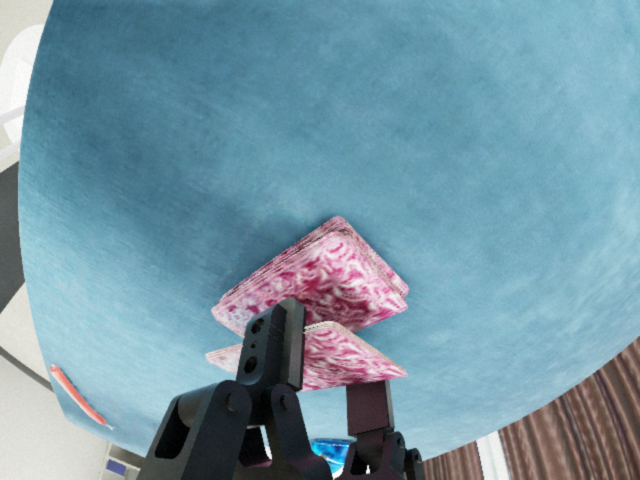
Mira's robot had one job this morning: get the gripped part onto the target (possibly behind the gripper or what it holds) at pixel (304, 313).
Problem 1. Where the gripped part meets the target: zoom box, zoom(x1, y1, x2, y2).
zoom(150, 130, 500, 480)
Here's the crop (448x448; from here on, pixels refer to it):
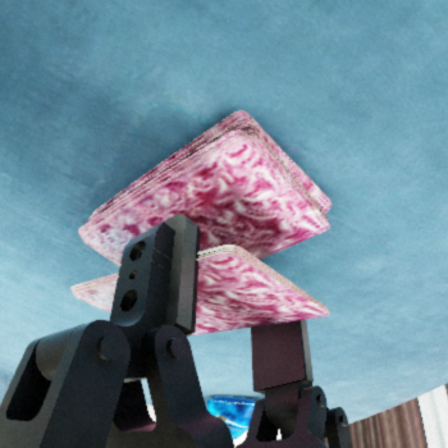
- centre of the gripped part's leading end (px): (194, 299)
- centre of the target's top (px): (197, 235)
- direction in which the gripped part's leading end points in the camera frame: [0.13, -0.72, 0.69]
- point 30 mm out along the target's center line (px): (193, 299)

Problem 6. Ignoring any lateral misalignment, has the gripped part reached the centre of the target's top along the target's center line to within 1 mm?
no
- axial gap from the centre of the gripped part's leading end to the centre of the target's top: 25.2 mm
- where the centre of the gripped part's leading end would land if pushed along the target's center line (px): (197, 248)

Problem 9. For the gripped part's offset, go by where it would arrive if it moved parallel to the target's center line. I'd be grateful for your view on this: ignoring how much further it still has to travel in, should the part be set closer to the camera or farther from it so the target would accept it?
closer

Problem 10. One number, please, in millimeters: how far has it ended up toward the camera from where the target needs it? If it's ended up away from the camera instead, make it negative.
-8.5 mm

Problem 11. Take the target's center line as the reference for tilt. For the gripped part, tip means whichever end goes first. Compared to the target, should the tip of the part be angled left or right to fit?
Left.

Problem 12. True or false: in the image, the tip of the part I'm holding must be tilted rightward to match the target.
False

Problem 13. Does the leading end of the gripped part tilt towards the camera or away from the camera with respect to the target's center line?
towards

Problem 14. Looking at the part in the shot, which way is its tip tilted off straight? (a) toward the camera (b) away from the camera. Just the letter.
a
